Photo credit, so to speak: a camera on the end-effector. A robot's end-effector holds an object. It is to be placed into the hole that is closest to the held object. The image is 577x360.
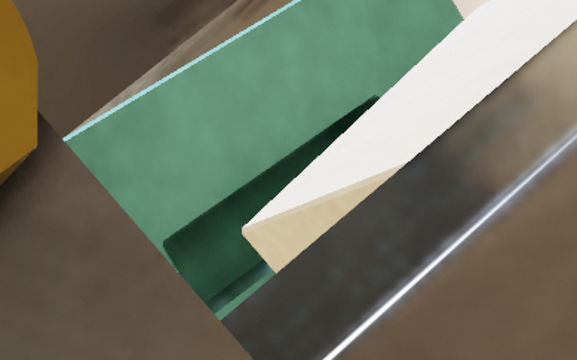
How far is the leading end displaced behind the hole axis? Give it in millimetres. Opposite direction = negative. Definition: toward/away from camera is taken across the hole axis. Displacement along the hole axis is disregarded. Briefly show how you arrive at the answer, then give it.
Leading end at (391, 147), hole at (297, 199)
Gap along the axis ≈ 32.9 mm
Pushed straight in, it lands at (276, 198)
Its miss has a component of 19.0 px toward the viewer
Scale that way ≈ 4.53 px/mm
Offset = 19.0 / 4.53 = 4.2 mm
=> -4.2

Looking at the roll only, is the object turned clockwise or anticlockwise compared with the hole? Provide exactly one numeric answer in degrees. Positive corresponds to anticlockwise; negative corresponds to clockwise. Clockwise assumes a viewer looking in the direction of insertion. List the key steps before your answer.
Across its leading end, its midline runs from (363, 113) to (420, 181)
Matched to the hole, that would run from (368, 110) to (415, 185)
So it's rolled about 9° anticlockwise
=> 9

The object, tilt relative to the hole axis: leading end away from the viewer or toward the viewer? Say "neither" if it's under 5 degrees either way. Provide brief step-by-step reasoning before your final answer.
Leading end at (391, 147)
10 mm back along its center line: (420, 135)
If it were straight, that would be at (432, 130)
The difference has a component of 11.9 px toward the viewer
At about 4.85 px/mm, that's 11.9 / 4.85 = 2.5 mm
Its rear end leans asin(2.5 / 10) = 14° that way, so its leading end points away from the viewer
=> Away

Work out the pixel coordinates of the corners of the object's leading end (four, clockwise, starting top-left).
(238, 231), (477, 6), (531, 72), (298, 301)

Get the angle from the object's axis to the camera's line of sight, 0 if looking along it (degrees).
28

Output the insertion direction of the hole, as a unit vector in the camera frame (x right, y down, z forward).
[-0.54, 0.27, 0.80]

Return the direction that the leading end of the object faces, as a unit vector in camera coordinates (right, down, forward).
[-0.34, 0.18, 0.92]

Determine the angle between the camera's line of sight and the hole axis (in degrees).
38
